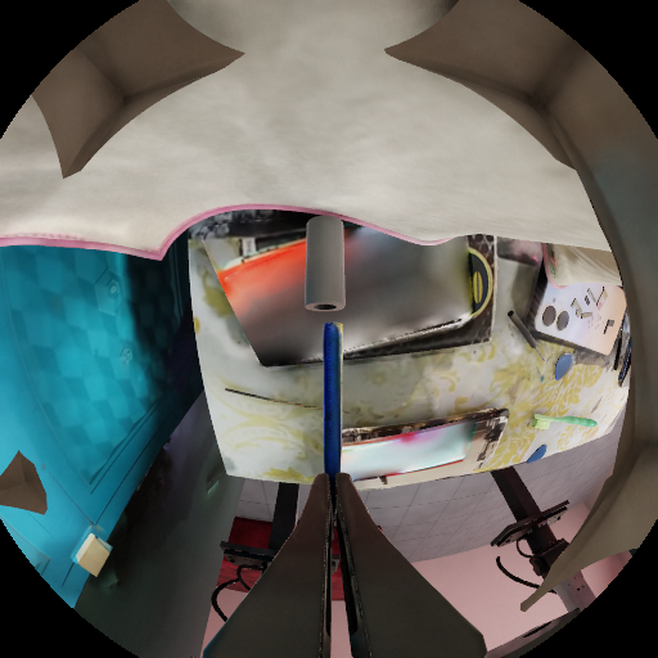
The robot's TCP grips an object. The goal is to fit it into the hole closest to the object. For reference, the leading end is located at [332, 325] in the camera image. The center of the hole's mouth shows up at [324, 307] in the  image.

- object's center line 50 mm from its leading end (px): [332, 448]
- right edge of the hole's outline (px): [336, 307]
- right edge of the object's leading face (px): [342, 325]
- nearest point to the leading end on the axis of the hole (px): [325, 325]
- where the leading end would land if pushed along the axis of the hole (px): [332, 307]
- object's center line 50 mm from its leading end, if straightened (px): [333, 444]
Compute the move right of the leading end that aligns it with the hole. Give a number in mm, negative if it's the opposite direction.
-3
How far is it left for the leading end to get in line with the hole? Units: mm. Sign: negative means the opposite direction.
3
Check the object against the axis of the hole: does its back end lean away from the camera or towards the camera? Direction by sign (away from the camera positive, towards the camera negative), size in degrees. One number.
-11
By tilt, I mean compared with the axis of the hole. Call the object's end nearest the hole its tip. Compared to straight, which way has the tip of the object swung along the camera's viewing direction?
Away from the camera
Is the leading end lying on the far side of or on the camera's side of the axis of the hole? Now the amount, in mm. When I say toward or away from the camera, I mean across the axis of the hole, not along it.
Can't tell exactly from this view: probably between 6 mm to the camera's side and 4 mm to the far side. I'd look again from closer, or from another side.
